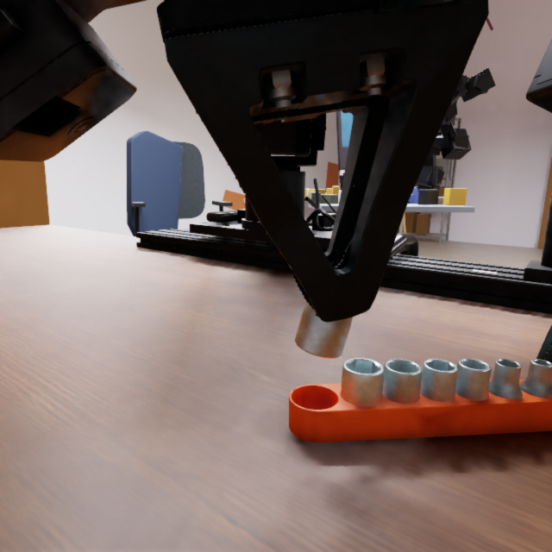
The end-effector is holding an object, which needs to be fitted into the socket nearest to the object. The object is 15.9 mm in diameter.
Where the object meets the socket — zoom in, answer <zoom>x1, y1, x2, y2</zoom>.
<zoom>260, 280, 420, 440</zoom>
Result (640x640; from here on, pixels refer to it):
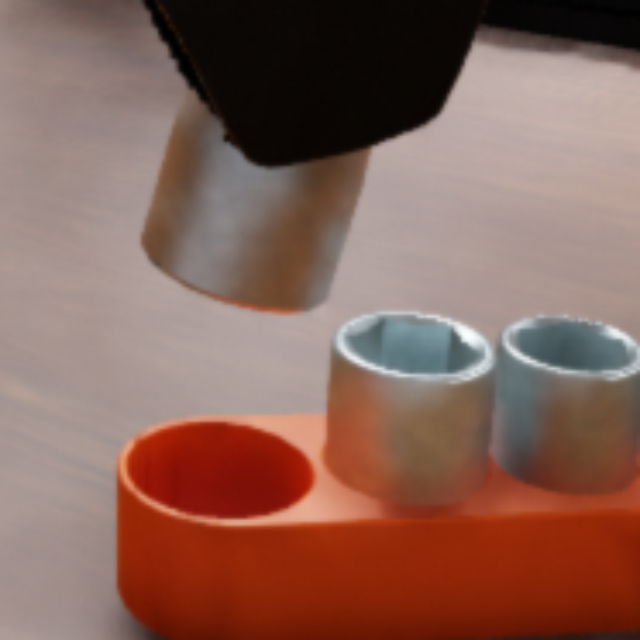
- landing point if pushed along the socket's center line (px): (223, 486)
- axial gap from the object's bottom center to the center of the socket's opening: 19.3 mm
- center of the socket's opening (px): (219, 467)
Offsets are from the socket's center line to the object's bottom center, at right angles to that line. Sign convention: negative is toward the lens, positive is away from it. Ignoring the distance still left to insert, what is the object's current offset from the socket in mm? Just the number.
-3.1
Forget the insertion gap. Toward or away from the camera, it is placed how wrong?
Too much toward the camera
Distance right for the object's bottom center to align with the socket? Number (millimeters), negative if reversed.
-0.5
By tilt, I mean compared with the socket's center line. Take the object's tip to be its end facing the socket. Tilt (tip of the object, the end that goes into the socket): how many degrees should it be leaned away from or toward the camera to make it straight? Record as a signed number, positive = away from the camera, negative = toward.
3°
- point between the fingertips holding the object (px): (311, 102)
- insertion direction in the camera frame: [-0.01, 0.98, 0.22]
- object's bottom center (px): (232, 271)
